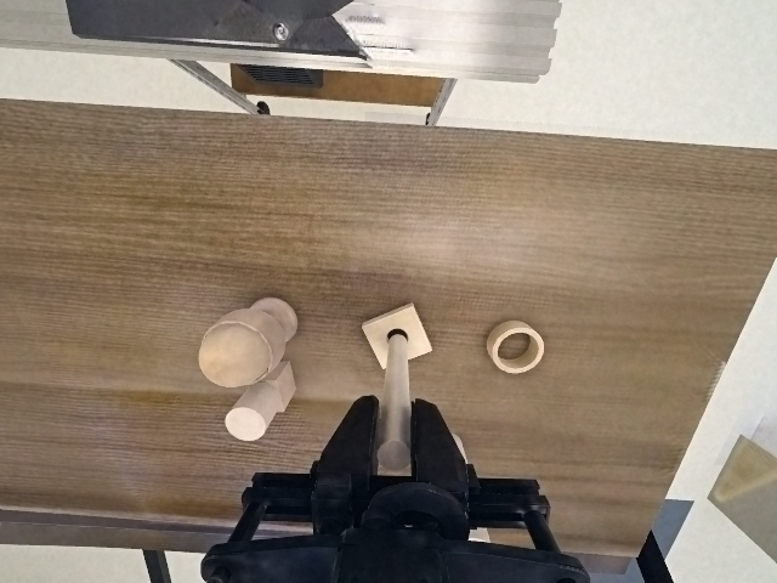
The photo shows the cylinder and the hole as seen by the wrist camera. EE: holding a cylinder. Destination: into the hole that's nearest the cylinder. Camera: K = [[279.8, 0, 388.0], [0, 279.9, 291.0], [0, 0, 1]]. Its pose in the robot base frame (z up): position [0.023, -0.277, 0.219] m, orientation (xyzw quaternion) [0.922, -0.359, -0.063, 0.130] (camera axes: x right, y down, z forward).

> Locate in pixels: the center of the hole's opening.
[397, 338]
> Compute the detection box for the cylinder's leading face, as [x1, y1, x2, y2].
[388, 334, 407, 351]
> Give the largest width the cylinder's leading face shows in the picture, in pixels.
18 px
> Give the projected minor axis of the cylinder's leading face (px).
17 px
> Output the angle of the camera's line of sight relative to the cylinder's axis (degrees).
22°
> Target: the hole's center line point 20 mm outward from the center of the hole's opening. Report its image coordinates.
[397, 350]
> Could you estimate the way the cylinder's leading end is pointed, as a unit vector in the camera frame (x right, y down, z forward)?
[0.03, -0.21, 0.98]
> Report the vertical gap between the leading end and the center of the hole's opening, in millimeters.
1 mm
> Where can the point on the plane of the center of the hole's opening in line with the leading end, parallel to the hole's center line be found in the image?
[397, 342]
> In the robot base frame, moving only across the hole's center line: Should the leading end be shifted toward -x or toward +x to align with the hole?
+x
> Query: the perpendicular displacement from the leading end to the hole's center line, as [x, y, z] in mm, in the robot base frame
[2.0, 2.9, 0.0]
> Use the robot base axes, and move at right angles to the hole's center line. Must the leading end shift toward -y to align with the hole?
no
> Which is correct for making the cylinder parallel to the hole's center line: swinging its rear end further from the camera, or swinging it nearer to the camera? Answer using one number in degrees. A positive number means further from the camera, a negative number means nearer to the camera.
+5
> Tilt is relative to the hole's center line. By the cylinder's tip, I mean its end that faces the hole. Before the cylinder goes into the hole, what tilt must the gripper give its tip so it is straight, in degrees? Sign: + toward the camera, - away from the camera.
+5°
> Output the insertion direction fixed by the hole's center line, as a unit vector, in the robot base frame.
[0.00, 0.00, -1.00]
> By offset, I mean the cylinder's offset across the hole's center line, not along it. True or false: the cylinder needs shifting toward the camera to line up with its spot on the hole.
True
